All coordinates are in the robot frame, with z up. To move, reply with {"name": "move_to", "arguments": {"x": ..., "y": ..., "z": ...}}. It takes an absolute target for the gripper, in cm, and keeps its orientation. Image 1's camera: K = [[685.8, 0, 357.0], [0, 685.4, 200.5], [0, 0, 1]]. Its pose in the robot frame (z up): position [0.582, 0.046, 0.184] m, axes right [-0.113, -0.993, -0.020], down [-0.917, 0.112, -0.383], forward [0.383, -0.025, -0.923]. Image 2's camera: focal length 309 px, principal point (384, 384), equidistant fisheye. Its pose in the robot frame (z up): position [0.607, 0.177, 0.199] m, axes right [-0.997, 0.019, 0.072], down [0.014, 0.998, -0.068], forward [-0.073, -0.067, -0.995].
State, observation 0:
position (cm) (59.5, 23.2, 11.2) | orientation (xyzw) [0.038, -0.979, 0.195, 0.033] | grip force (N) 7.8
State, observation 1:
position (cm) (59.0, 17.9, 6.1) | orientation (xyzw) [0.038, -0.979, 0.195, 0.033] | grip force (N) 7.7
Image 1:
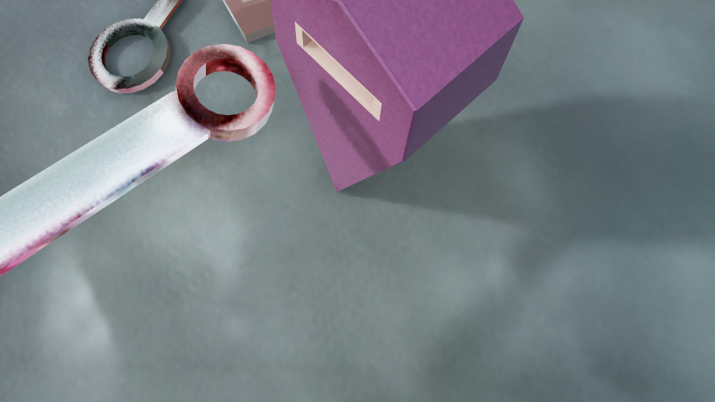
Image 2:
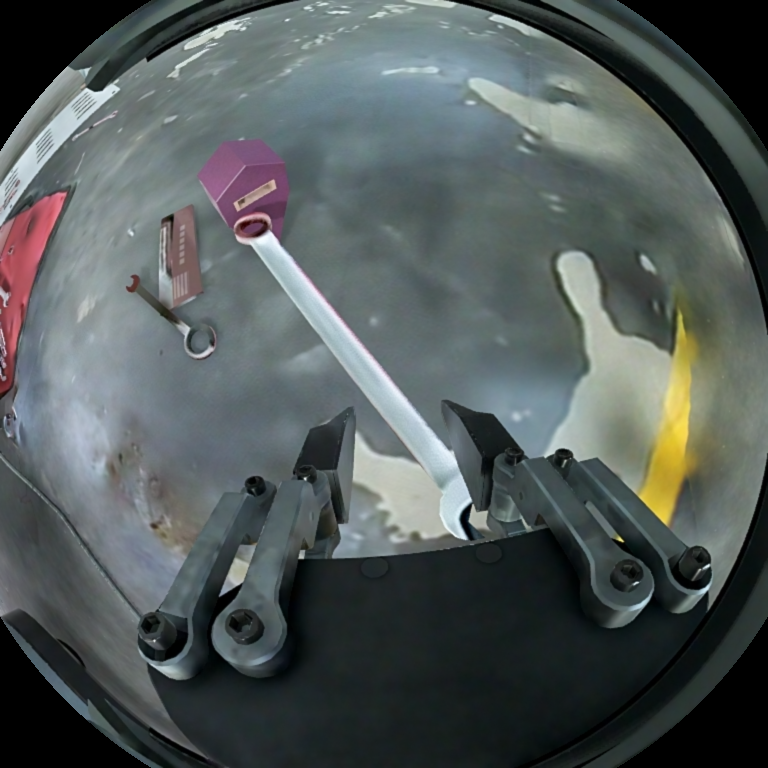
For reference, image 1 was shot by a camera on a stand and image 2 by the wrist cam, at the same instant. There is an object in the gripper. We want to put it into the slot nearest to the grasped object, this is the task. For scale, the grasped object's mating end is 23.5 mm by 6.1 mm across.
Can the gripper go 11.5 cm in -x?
{"name": "move_to", "arguments": {"x": 47.5, "y": 17.9, "z": 6.1}}
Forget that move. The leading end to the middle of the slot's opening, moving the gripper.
{"name": "move_to", "arguments": {"x": 58.6, "y": 16.1, "z": 6.2}}
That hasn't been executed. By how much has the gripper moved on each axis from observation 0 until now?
(-0.5, -5.3, -5.1)
